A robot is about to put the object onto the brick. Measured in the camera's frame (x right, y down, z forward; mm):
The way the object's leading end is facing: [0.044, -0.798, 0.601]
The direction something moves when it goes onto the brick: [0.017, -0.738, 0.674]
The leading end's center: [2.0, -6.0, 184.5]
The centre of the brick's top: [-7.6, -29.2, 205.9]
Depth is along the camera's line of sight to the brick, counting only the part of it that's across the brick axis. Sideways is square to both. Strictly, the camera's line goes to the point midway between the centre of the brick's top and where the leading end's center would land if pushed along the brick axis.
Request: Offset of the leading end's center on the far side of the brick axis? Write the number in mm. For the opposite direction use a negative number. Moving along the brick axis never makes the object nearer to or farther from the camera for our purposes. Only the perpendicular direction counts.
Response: -0.6

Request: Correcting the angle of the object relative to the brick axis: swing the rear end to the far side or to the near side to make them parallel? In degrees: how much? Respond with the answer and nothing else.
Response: Near side, 5°

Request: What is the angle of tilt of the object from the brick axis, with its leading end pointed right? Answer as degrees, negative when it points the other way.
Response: 1

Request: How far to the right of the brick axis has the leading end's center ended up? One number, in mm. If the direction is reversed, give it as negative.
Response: 10.1
